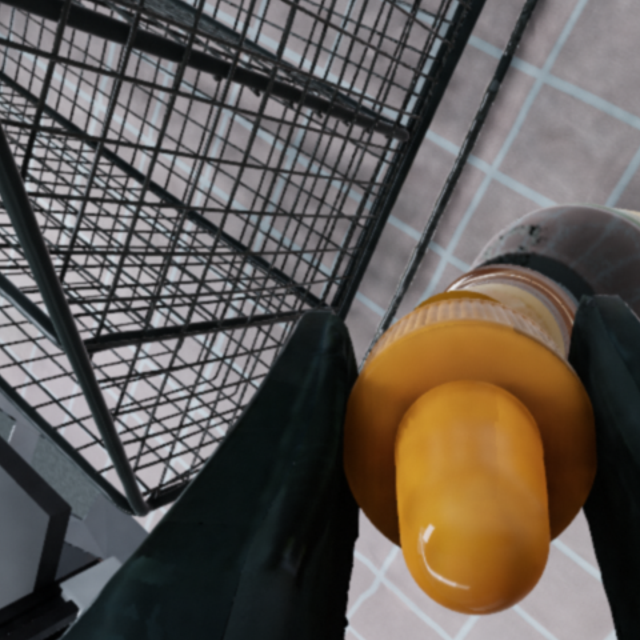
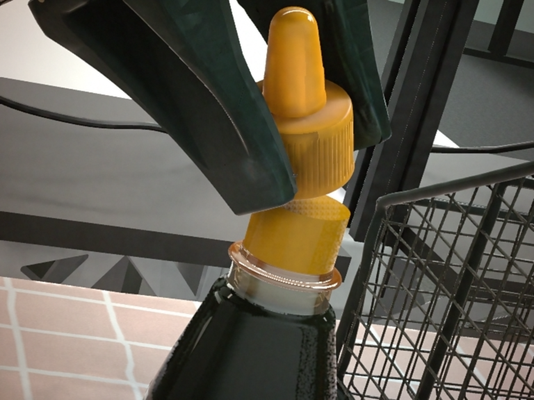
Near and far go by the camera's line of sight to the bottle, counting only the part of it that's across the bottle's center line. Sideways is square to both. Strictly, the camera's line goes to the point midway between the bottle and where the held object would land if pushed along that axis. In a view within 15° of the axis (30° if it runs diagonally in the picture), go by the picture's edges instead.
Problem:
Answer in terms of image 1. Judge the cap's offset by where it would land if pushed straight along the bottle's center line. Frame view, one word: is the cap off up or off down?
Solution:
down
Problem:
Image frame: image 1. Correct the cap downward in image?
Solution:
No
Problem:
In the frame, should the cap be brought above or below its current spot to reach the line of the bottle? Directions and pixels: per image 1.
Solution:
Above
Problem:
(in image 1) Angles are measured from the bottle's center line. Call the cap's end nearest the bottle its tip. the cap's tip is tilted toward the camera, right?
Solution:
no
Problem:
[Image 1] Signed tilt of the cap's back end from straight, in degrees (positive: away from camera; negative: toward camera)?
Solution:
-21°
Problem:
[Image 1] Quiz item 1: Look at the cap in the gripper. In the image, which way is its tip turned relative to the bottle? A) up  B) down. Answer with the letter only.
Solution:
A
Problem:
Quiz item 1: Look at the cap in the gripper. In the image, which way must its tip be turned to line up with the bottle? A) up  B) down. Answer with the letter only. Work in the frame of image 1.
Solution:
B
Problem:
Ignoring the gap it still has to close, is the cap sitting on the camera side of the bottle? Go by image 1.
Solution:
Yes
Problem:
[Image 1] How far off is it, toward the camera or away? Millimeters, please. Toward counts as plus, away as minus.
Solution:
+1.6 mm
